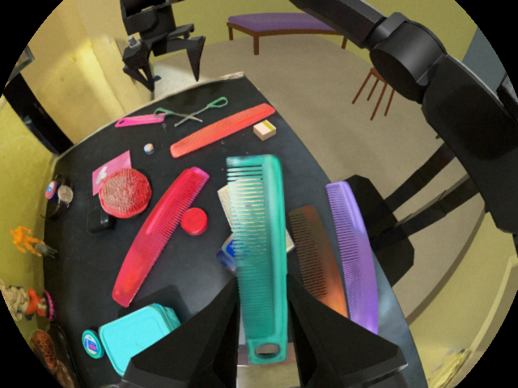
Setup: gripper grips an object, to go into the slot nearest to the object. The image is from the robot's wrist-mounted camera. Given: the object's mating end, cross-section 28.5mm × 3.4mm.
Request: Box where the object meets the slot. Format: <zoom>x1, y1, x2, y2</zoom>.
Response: <zoom>130, 158, 360, 388</zoom>
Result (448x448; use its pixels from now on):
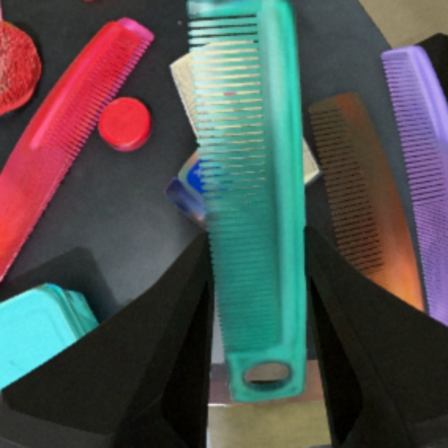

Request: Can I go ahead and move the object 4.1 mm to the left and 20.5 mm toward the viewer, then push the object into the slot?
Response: Not yet. That move goes the wrong way. Swing the object's rear end 3° to the right and 10° away from the viewer, pivoting on its leading end. Twist it 5° clockwise, as seen from its rear end. Move the object 4.1 mm to the left and 20.5 mm away from the viewer. Then push it straight in.

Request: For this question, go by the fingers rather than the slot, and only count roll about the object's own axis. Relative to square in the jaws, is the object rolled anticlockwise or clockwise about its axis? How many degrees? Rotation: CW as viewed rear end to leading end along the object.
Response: anticlockwise, 6°

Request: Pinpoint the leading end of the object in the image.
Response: [269, 397]

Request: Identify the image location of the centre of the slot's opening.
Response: [258, 383]

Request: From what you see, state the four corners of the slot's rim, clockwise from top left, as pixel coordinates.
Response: [225, 380], [291, 378], [292, 384], [225, 386]

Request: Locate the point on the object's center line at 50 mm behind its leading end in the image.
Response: [261, 309]

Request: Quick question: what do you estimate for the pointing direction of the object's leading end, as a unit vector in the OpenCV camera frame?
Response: [0.07, 1.00, 0.05]

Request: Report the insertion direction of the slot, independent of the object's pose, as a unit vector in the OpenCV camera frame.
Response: [0.02, 0.99, -0.12]

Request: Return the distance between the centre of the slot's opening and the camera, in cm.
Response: 18.5 cm

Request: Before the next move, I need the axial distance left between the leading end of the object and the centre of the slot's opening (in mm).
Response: 10.0 mm

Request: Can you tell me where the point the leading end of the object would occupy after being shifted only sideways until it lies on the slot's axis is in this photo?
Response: [258, 367]

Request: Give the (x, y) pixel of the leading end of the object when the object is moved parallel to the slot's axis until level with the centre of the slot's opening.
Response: [269, 412]
